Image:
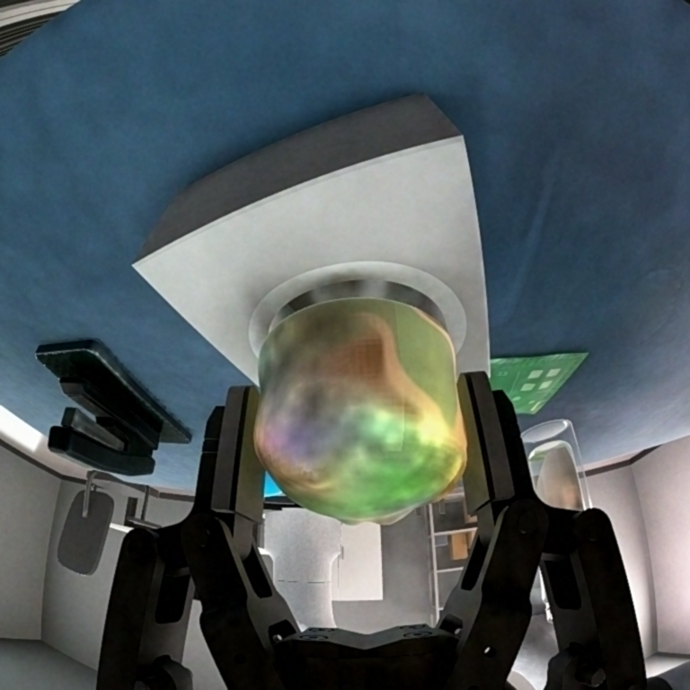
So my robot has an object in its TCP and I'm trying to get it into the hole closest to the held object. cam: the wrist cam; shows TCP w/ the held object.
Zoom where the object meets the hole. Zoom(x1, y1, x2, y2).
zoom(160, 180, 580, 600)
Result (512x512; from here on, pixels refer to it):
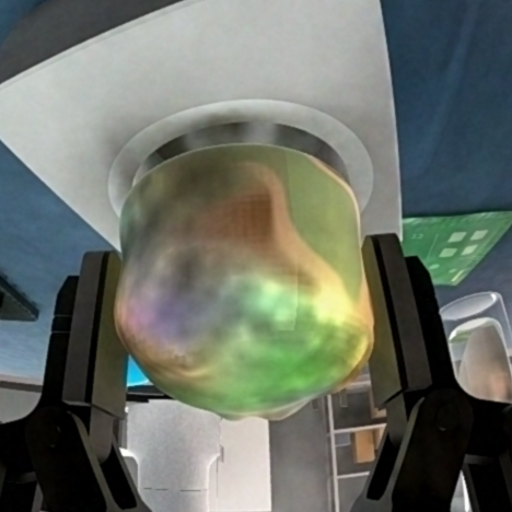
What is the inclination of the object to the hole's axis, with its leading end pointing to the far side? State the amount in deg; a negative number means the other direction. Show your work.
If it were straight, the object would be seen about 56° from end-on
It's seen about 55° from end-on
Its back end leans 56 - 55 = 1° to the near side, so its leading end points to the far side
Answer: 1
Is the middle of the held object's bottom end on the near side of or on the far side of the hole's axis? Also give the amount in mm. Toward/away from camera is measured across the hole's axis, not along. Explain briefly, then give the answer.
Leading end at [238, 218], hole at [241, 200]
Gap along the axis ≈ 9.3 mm
Pushed straight in, it lands at [237, 191]
Its miss has a component of 9.6 px to the near side
Scale that way ≈ 2.14 px/mm
Offset = 9.6 / 2.14 = 4.5 mm
Answer: Near side, 4.5 mm
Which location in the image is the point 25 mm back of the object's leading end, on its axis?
[242, 305]
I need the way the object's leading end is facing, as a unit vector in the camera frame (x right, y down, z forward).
[-0.02, -0.79, 0.61]
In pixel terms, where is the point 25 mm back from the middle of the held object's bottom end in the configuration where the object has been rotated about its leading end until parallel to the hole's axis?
[241, 306]
